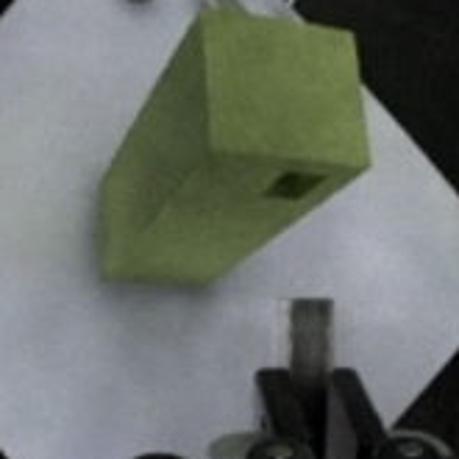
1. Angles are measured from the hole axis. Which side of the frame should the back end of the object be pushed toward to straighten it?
Right
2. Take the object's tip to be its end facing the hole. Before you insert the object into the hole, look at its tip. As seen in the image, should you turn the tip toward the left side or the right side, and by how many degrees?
The left side, 5 degrees
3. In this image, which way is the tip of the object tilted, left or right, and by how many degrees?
Right, 5 degrees
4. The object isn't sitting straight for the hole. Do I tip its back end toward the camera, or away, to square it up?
Toward
